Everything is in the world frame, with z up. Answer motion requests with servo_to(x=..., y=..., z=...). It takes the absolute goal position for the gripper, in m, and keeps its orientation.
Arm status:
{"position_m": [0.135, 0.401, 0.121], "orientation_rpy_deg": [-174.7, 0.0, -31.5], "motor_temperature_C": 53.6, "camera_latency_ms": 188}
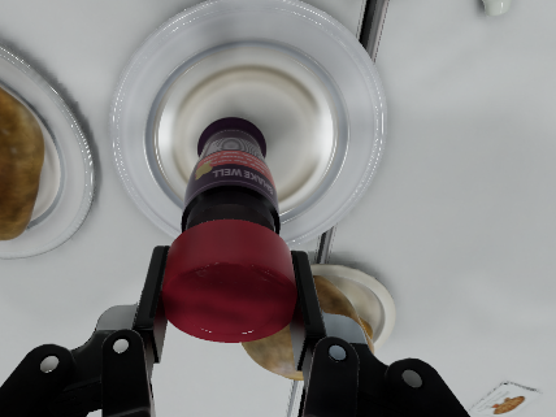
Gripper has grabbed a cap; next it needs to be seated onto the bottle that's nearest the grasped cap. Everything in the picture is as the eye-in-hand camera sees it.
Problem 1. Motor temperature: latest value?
53.6 C
